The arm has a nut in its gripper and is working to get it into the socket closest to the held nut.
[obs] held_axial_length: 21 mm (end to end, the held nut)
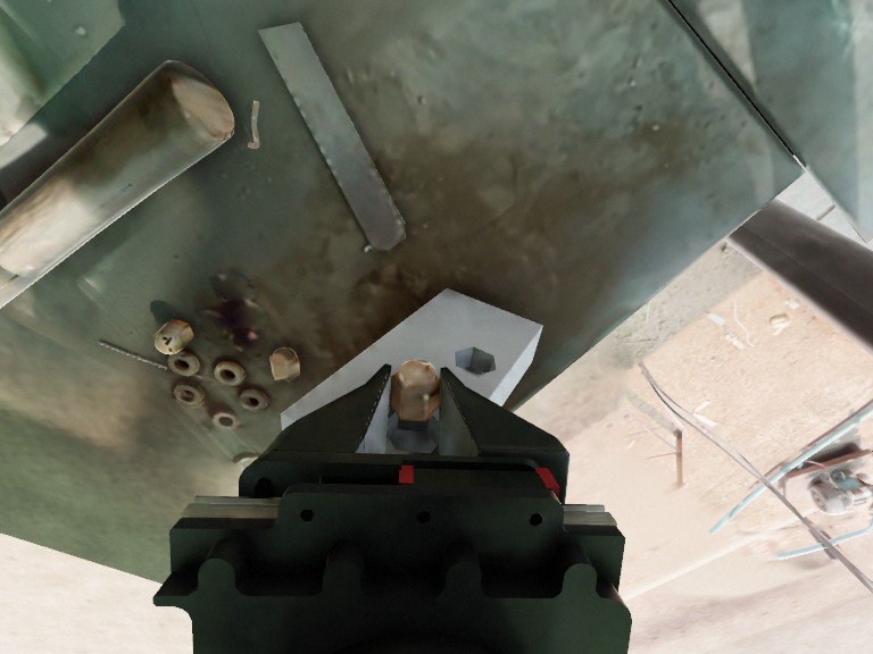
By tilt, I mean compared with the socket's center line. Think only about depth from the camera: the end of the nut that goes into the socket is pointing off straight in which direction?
Toward the camera
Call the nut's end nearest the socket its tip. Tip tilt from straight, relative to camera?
4° toward the camera.
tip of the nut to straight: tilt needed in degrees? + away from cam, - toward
+4°
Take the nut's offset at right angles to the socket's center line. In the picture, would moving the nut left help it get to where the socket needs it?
No
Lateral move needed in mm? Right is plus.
1.1 mm
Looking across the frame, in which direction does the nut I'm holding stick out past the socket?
To the left.
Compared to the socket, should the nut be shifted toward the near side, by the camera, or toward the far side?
Toward the near side, 5.2 mm.
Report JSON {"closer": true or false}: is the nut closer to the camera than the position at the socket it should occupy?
{"closer": false}
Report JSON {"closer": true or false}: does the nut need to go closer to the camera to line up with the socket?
{"closer": true}
